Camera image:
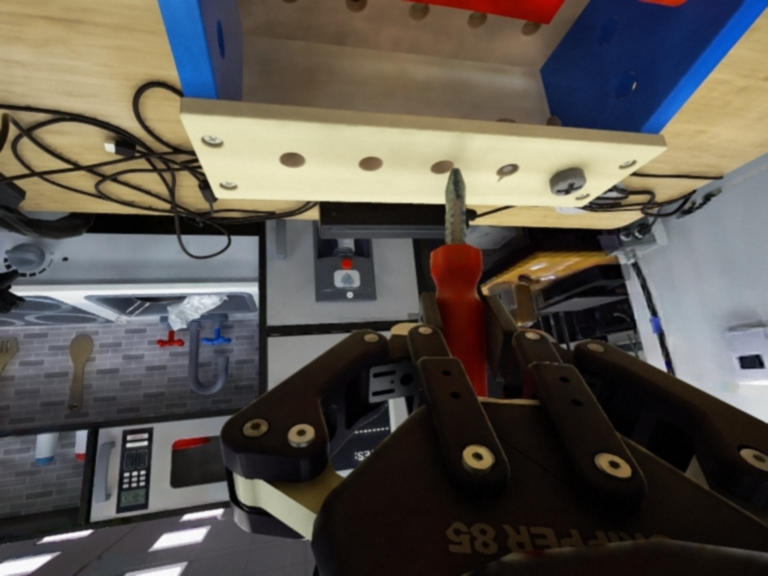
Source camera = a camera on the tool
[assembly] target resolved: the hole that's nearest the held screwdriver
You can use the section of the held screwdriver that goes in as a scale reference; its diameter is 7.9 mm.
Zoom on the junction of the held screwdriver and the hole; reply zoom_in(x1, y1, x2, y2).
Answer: zoom_in(390, 130, 490, 230)
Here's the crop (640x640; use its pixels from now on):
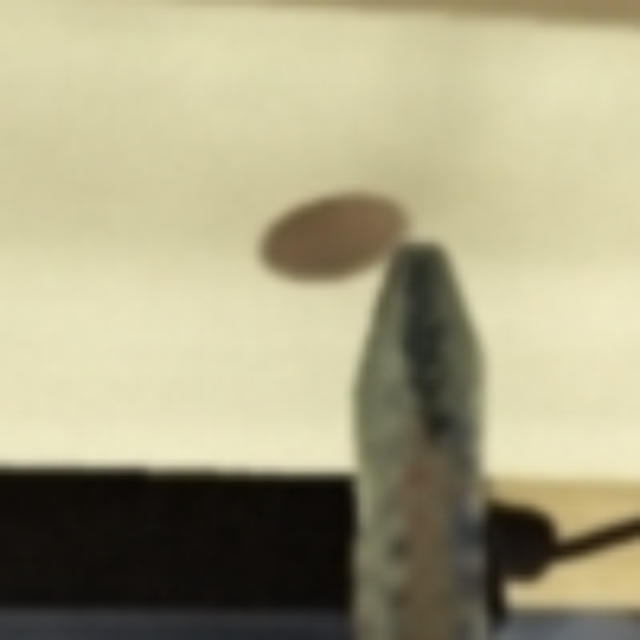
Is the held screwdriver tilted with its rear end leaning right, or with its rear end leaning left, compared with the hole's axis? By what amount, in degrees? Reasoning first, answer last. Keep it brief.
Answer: Leading end at [418, 255]
30 mm back along its center line: [420, 557]
If it were straight, that would be at [468, 578]
The difference has a component of 45.1 px left
At about 12.73 px/mm, that's 45.1 / 12.73 = 3.5 mm
Its rear end leans asin(3.5 / 30) = 7° that way, so its leading end points right
=> left, 7°
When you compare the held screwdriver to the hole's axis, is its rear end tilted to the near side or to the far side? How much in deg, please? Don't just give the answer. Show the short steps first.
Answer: If it were straight, the held screwdriver would be seen about 59° from end-on
It's seen about 50° from end-on
Its rear end leans 59 - 50 = 9° to the near side, so its leading end points to the far side
=> near side, 9°
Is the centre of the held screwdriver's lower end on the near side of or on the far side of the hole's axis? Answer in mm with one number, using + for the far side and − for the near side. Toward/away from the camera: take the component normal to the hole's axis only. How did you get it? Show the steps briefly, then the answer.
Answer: Leading end at [418, 255], hole at [334, 240]
Gap along the axis ≈ 4.1 mm
Pushed straight in, it lands at [411, 212]
Its miss has a component of 10.8 px to the near side
Scale that way ≈ 6.47 px/mm
Offset = 10.8 / 6.47 = 1.7 mm
=> -1.7
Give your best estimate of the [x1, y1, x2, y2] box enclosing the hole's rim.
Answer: [264, 197, 405, 280]
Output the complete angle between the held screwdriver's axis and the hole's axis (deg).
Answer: 11°
